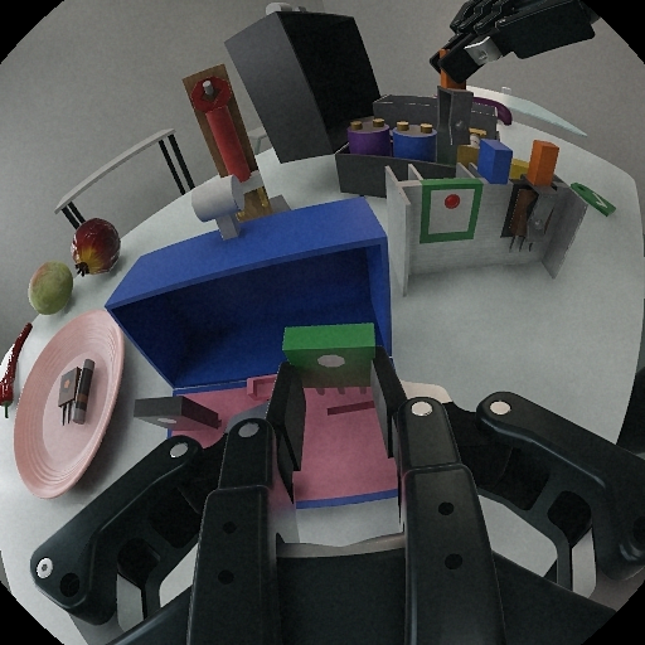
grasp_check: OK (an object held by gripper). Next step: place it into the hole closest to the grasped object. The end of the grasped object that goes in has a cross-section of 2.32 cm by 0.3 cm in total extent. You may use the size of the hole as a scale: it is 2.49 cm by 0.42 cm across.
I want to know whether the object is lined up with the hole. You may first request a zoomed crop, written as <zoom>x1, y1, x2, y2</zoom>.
<zoom>240, 300, 400, 460</zoom>
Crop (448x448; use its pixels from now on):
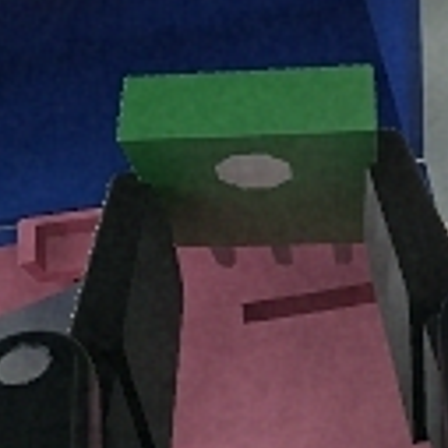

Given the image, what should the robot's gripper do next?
Twist the object 8.1 deg counterclockwise, as seen from its rear end. Move the object 2 mm right and 6 mm toward the camera. Then slide it straight in.

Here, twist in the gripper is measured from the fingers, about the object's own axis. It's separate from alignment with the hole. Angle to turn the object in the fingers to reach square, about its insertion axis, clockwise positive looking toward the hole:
-7.4°

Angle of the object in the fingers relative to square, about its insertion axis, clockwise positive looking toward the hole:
+7.4°
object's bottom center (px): (286, 264)
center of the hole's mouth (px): (311, 303)
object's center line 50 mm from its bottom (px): (249, 119)
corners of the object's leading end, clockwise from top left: (225, 260), (348, 257), (349, 267), (225, 270)
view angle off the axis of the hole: 19.4 deg
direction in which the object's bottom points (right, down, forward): [0.15, 0.56, 0.81]
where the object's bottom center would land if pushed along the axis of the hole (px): (290, 277)
